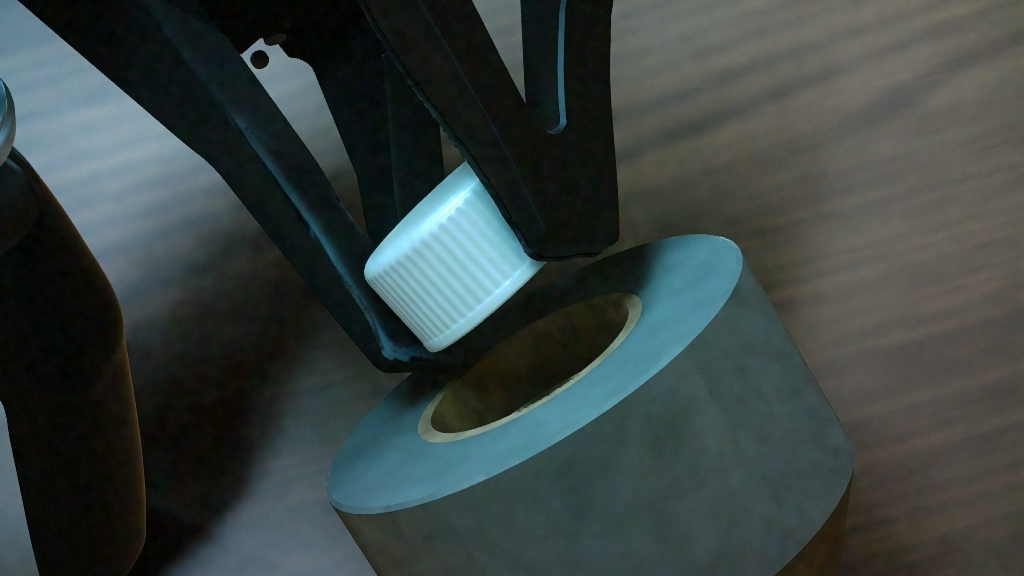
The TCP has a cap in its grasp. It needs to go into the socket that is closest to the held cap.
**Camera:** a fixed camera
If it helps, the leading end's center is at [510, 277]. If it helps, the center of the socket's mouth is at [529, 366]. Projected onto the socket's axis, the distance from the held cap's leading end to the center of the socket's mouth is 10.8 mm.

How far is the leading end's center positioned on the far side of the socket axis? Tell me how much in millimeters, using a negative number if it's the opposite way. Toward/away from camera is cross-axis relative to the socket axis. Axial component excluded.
5.2

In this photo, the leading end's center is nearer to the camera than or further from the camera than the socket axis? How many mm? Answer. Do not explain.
further, 5.2 mm

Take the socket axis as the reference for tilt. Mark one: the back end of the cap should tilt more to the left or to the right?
right

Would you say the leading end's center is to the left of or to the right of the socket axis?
right

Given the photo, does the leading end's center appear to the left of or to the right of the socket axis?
right

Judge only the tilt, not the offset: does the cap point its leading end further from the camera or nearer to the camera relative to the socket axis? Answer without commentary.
nearer

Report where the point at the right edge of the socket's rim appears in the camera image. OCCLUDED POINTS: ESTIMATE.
[626, 306]

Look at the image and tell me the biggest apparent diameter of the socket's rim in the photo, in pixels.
229 px

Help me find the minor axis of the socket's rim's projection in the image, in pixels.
65 px

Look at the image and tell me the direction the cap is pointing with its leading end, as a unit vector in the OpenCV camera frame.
[0.68, 0.72, 0.13]

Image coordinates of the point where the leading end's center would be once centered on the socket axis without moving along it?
[489, 301]

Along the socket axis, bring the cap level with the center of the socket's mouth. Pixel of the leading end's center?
[549, 341]

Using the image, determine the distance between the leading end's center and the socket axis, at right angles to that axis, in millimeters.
6.7 mm
